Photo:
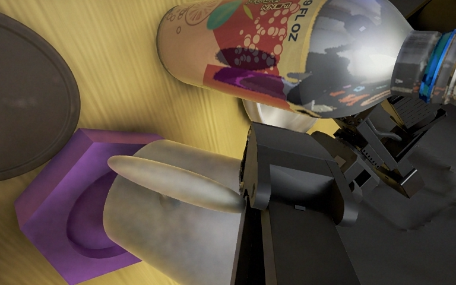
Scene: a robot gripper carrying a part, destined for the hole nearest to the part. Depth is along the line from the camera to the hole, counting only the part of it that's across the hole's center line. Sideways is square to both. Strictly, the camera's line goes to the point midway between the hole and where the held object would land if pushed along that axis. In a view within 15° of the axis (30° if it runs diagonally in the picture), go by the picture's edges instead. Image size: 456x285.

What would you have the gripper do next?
Swing the part's rear end 15.9° to the left and 14.3° toward the viewer, pivoting on its leading end. Move the part 20.6 mm to the left and 15.6 mm away from the viewer. Then slide it straight in.
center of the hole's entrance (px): (127, 211)
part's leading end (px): (148, 189)
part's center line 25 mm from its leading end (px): (176, 202)
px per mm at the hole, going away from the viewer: 1.0
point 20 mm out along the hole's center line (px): (139, 225)
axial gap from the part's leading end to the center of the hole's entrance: 15.0 mm
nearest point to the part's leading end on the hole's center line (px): (136, 221)
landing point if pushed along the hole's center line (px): (138, 180)
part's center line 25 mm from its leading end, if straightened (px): (166, 205)
